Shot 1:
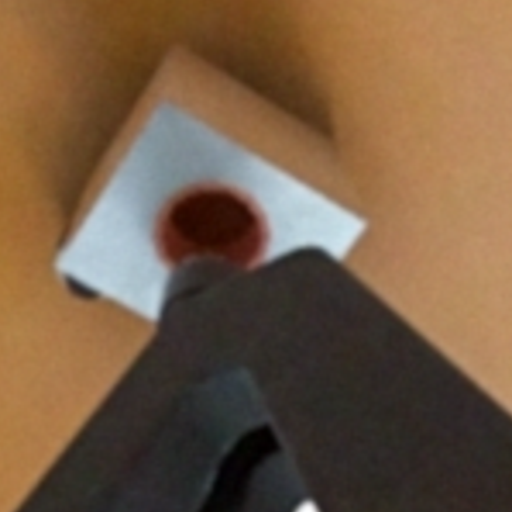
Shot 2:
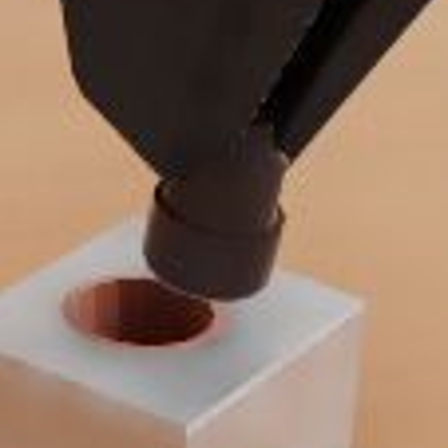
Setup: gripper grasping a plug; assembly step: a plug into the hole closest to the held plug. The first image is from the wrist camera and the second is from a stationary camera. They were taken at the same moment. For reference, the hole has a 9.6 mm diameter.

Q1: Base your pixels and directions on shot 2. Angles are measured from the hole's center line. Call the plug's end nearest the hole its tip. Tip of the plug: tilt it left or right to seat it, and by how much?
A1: Right by 8°
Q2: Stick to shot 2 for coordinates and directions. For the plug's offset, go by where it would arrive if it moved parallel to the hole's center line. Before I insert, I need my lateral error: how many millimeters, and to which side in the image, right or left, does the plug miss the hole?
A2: 4.0 mm, right
